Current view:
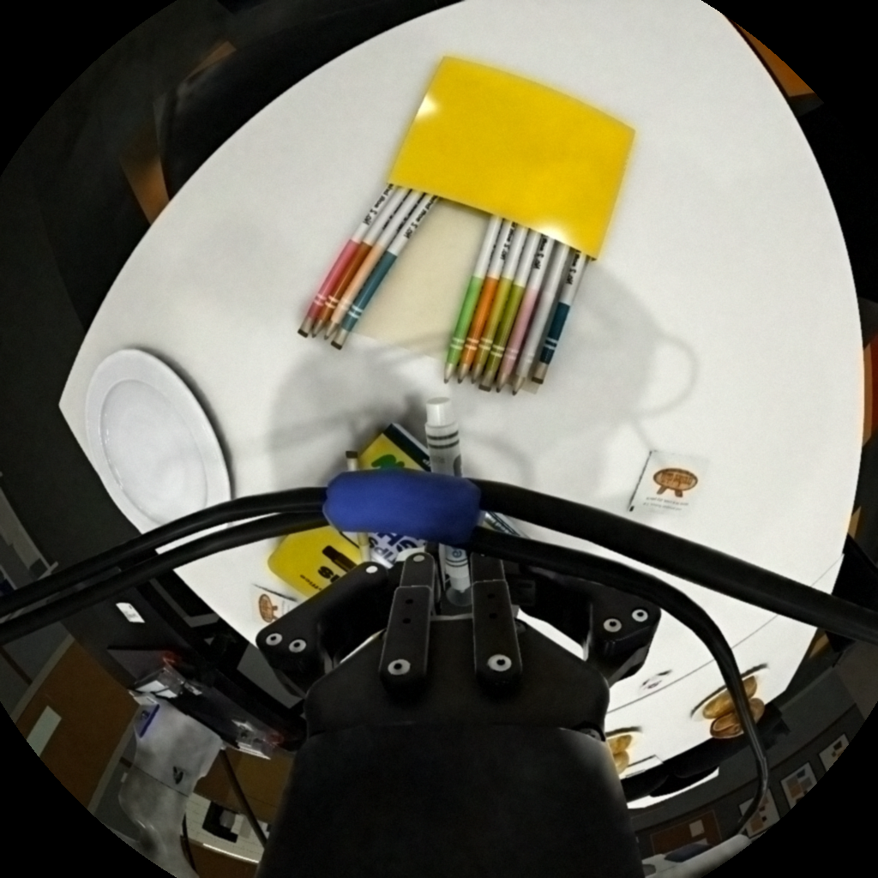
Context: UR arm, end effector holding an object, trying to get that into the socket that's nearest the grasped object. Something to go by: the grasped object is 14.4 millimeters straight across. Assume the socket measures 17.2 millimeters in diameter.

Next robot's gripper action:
Tilt the object's back end 8 degrees right, pivoting on its leading end. Then push it straight in.
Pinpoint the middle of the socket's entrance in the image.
x=462, y=594
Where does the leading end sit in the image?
x=462, y=591
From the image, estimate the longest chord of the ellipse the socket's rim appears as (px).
30 px
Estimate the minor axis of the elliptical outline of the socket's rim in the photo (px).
21 px
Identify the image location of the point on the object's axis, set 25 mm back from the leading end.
x=458, y=560
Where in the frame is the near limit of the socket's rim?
x=461, y=605
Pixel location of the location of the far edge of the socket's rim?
x=463, y=583
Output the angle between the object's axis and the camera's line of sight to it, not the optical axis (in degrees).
43 degrees
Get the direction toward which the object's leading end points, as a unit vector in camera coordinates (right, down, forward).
[0.12, 0.92, 0.38]
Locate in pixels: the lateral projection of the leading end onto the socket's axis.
x=462, y=592
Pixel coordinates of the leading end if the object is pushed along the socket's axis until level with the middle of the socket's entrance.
x=462, y=593
